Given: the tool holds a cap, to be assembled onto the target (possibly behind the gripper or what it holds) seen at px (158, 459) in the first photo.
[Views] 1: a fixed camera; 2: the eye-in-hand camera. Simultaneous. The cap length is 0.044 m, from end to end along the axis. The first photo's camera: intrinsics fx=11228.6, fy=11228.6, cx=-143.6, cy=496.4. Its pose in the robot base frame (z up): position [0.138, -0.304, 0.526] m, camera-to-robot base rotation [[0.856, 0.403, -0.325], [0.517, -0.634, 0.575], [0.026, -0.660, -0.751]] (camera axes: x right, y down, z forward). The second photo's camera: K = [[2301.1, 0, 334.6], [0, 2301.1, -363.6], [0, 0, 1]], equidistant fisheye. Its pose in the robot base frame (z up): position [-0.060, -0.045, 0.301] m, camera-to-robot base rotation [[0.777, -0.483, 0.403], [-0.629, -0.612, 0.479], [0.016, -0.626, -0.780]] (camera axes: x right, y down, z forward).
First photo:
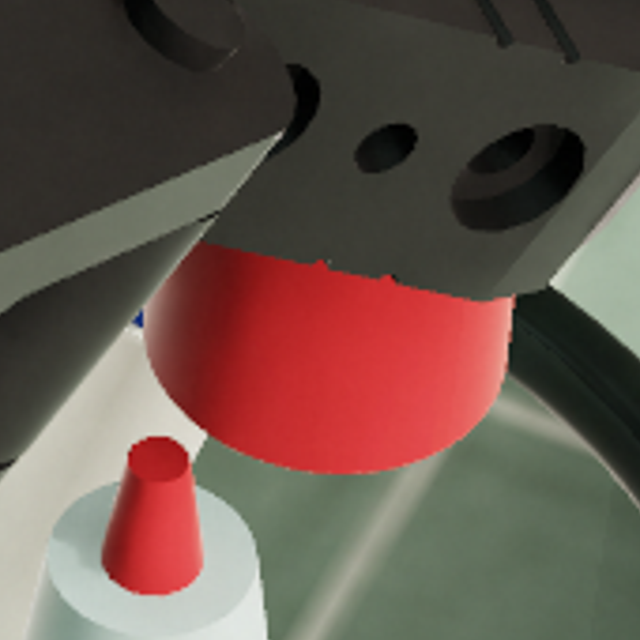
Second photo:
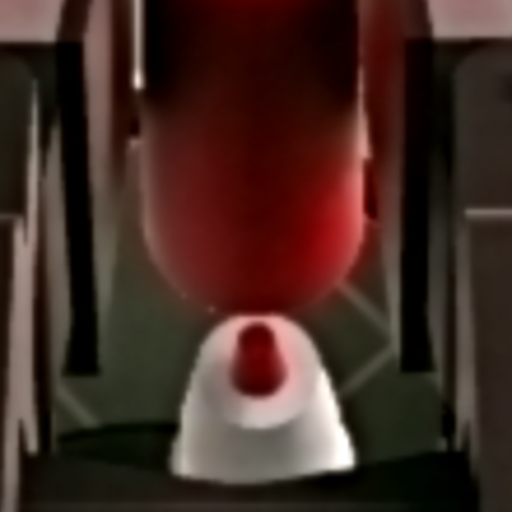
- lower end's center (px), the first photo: (324, 341)
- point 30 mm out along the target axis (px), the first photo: (189, 18)
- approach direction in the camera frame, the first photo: [-0.03, 0.66, 0.75]
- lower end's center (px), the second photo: (253, 219)
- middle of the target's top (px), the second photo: (257, 339)
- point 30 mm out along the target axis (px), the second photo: (250, 177)
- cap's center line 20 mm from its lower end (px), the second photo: (250, 90)
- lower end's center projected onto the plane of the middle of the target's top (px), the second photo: (254, 244)
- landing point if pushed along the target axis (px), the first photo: (318, 413)

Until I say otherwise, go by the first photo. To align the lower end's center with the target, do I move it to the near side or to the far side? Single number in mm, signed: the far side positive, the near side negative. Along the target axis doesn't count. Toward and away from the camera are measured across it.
-4

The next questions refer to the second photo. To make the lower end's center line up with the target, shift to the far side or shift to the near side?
near side

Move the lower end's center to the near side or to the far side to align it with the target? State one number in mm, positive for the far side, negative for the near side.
-8
